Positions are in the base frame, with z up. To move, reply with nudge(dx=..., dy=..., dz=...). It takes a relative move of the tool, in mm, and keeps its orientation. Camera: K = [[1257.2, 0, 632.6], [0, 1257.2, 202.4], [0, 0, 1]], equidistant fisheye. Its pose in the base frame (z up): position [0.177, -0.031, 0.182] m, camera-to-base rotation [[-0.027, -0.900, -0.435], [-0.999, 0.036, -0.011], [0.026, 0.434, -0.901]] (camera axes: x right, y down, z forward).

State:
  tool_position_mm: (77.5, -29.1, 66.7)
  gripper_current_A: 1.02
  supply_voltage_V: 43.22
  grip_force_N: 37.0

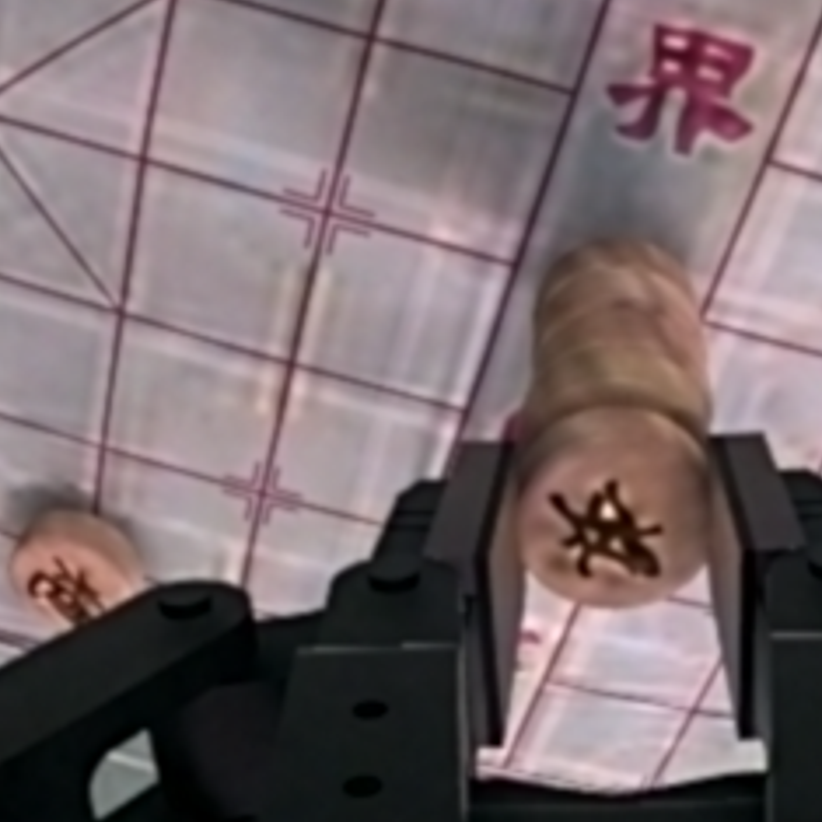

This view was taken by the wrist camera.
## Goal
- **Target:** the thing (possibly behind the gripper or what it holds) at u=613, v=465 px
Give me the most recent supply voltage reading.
43.22 V
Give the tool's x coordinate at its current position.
77.5 mm
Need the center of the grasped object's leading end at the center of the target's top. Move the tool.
nudge(dx=2.2, dy=0.0, dz=-2.1)
